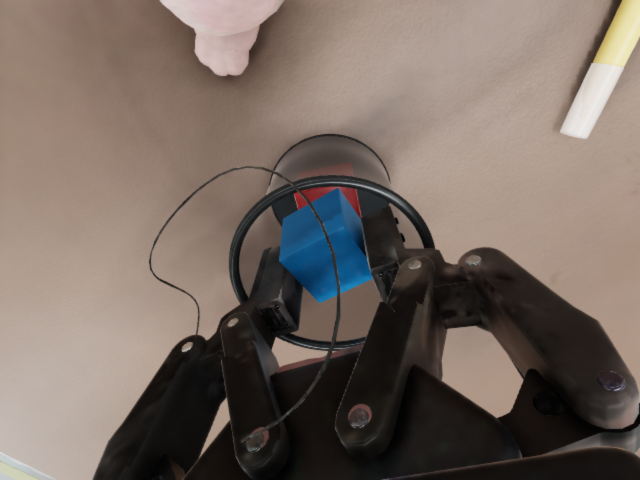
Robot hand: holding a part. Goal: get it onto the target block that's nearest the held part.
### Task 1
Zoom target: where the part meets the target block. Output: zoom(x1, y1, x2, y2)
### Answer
zoom(240, 130, 400, 290)
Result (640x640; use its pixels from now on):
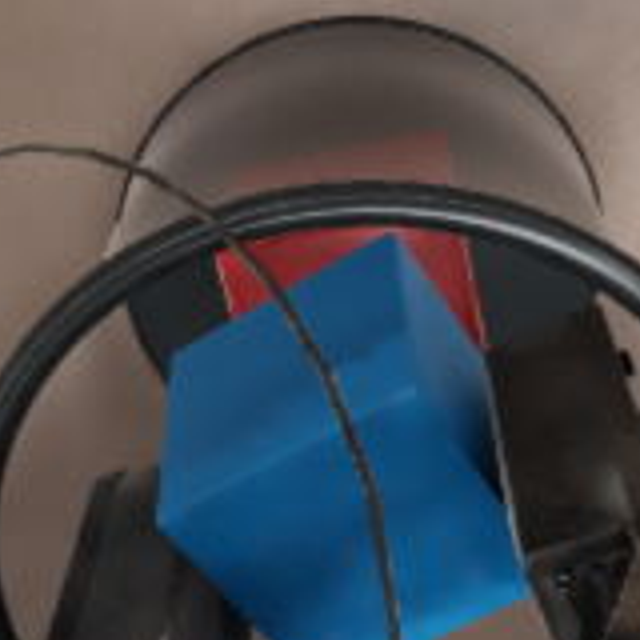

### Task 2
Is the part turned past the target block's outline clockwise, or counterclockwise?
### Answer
counterclockwise

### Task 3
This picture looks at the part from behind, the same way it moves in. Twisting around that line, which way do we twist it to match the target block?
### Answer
Clockwise.

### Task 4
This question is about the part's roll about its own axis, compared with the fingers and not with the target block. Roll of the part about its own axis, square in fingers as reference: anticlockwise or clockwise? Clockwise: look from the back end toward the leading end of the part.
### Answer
anticlockwise

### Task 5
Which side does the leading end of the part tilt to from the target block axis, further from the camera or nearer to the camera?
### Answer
nearer

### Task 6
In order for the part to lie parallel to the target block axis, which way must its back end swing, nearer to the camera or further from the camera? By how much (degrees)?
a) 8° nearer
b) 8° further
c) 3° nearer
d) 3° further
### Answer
a

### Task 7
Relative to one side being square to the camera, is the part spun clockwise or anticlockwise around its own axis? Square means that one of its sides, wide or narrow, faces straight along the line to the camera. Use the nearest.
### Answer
anticlockwise

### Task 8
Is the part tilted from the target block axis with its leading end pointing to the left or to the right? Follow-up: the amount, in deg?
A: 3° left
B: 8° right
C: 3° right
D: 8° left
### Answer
A

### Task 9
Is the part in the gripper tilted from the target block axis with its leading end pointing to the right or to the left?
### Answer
left

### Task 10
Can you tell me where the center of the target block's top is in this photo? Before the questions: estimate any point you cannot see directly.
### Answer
(359, 337)

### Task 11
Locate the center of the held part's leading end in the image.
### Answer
(348, 382)

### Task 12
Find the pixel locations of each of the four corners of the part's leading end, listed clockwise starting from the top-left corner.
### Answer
(167, 352), (393, 223), (522, 410), (310, 518)

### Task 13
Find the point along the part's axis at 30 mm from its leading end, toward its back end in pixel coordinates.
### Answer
(360, 528)

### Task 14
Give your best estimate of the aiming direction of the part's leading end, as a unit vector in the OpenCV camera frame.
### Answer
[-0.03, -0.61, 0.79]

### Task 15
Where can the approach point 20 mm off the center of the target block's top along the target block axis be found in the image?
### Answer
(360, 401)

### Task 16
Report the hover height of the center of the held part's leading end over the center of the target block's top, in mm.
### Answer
15.1 mm

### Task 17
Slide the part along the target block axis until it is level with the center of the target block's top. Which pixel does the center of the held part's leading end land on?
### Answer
(348, 334)
